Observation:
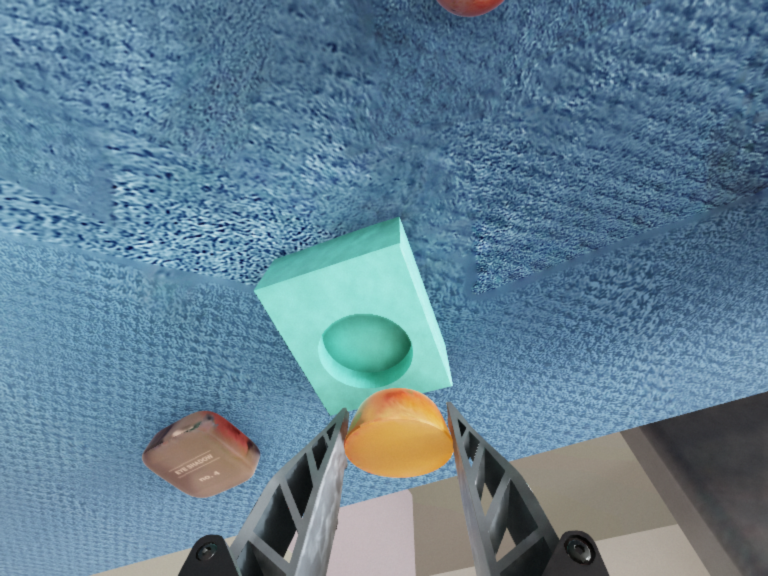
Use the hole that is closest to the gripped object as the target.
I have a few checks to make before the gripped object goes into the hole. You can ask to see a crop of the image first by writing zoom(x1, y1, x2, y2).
zoom(240, 296, 520, 576)
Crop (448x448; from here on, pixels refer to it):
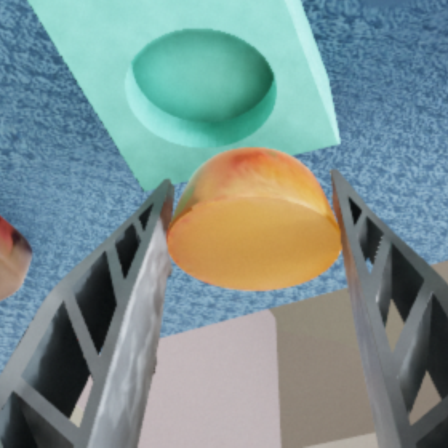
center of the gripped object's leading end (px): (252, 184)
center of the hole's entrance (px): (200, 91)
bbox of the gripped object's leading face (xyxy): [190, 144, 315, 220]
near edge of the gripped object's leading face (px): (256, 144)
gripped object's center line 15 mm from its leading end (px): (253, 241)
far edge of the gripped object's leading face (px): (249, 220)
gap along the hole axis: 13 mm
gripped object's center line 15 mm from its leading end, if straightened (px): (253, 236)
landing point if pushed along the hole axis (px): (252, 145)
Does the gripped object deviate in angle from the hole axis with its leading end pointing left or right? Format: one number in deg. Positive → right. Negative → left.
0
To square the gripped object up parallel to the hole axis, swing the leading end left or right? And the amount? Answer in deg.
0°
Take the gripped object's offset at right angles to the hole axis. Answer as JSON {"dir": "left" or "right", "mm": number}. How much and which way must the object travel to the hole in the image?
{"dir": "left", "mm": 14}
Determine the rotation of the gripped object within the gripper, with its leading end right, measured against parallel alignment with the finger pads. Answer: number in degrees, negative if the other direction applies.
0
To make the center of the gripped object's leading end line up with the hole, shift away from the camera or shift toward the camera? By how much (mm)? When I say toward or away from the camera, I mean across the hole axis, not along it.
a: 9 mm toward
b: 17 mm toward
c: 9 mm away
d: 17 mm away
b
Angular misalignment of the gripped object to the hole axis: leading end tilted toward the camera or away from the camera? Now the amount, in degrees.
toward, 7°
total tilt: 7°
